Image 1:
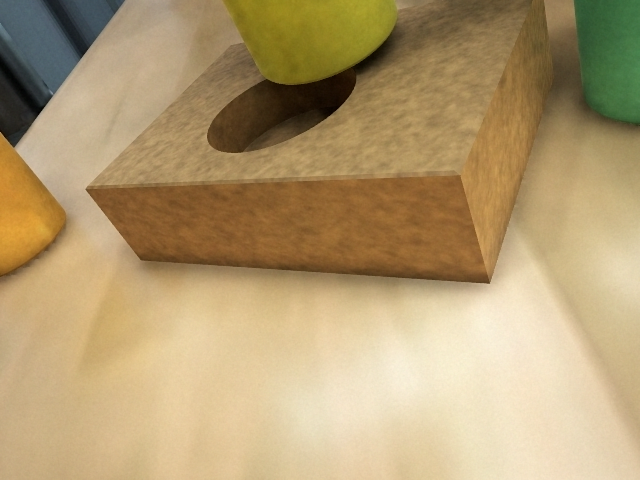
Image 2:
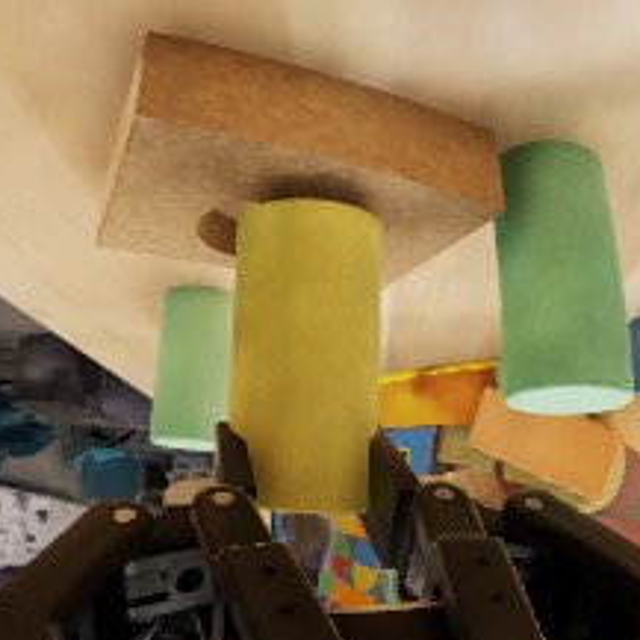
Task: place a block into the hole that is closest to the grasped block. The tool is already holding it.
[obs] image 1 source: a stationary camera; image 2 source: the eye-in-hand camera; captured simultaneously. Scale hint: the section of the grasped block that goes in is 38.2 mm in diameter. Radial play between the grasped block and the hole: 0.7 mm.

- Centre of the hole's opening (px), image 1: (279, 104)
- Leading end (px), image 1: (326, 39)
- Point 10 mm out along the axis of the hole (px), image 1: (262, 67)
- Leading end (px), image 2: (309, 223)
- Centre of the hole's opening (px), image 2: (263, 234)
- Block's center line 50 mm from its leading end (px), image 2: (302, 412)
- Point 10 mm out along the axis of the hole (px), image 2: (262, 265)
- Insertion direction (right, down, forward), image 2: [0.09, -0.98, 0.19]
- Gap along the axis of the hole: 5 mm
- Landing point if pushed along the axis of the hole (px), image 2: (310, 207)
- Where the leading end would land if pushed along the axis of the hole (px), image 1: (333, 56)

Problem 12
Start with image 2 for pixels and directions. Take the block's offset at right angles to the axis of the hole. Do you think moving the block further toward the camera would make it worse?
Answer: Yes

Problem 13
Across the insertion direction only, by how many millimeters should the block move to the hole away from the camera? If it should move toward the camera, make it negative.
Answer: +18 mm

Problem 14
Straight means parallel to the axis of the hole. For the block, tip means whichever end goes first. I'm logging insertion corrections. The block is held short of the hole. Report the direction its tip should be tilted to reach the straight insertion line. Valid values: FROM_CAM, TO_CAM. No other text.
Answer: FROM_CAM

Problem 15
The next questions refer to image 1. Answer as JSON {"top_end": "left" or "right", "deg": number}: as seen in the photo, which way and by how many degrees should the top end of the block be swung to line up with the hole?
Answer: {"top_end": "right", "deg": 2}

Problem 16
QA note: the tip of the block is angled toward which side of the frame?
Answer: Right
